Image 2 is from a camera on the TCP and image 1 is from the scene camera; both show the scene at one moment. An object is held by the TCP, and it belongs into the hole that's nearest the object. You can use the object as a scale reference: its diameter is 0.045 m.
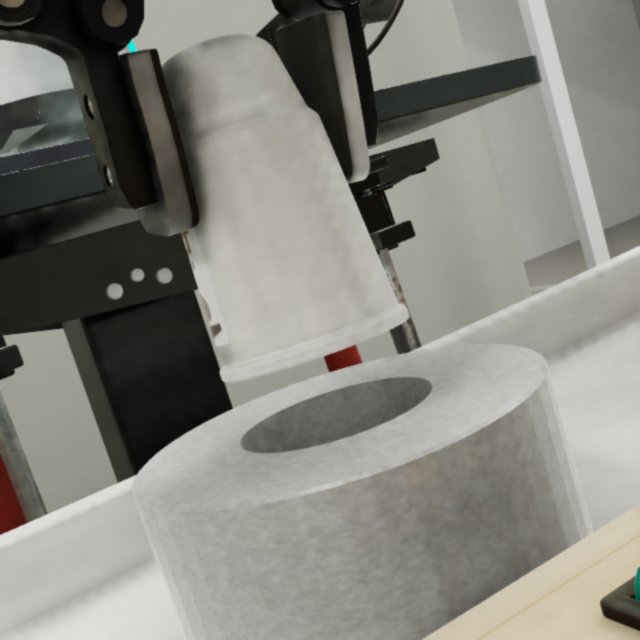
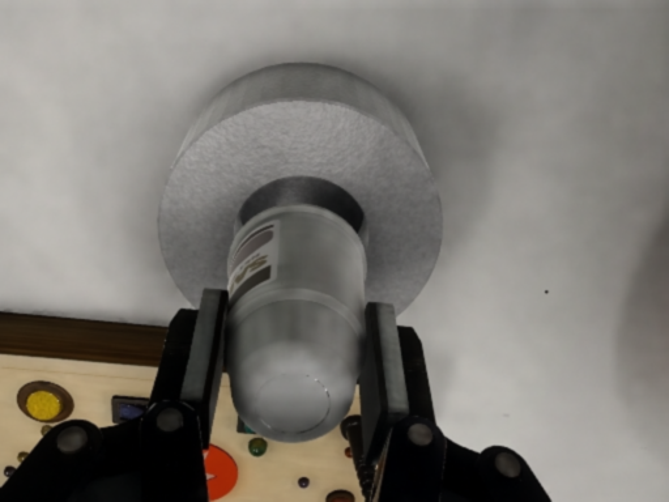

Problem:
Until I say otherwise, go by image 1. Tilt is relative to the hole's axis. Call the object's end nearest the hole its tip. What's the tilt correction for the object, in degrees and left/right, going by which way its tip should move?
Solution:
2° left
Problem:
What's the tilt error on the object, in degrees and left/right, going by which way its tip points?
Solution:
2° right
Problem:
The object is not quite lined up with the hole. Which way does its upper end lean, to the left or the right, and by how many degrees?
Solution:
To the left, 2°
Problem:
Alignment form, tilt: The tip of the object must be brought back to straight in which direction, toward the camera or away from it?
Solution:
The tip must be brought back 4° away from the camera.
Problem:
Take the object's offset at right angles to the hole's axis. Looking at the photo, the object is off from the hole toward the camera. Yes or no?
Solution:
Yes
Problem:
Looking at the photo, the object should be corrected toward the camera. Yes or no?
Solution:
No
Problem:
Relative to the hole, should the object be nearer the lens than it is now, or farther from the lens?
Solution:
Farther
